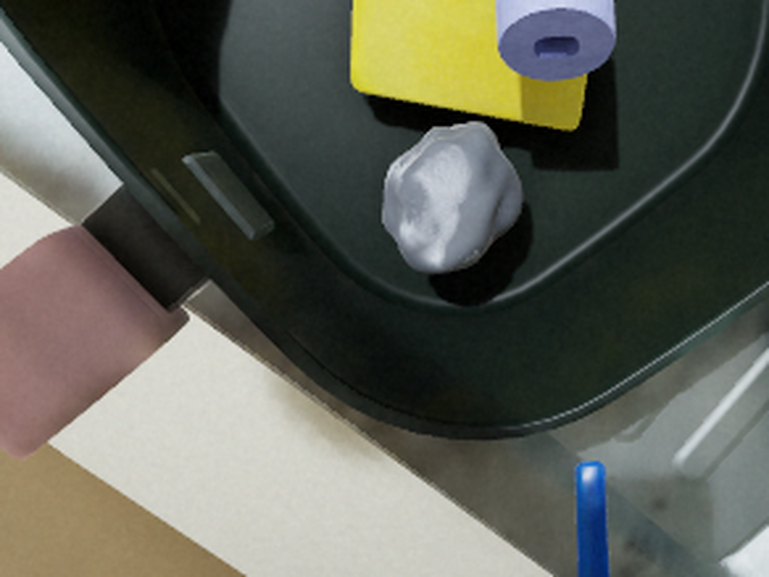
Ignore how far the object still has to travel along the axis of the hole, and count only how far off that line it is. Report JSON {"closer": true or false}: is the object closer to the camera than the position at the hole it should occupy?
{"closer": false}
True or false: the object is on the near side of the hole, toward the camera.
False
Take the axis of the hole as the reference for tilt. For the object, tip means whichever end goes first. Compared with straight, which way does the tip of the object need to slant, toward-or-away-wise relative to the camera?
Away from the camera
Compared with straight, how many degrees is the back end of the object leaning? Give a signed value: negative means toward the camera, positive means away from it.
+5°
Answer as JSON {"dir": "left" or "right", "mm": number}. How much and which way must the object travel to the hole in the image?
{"dir": "left", "mm": 4}
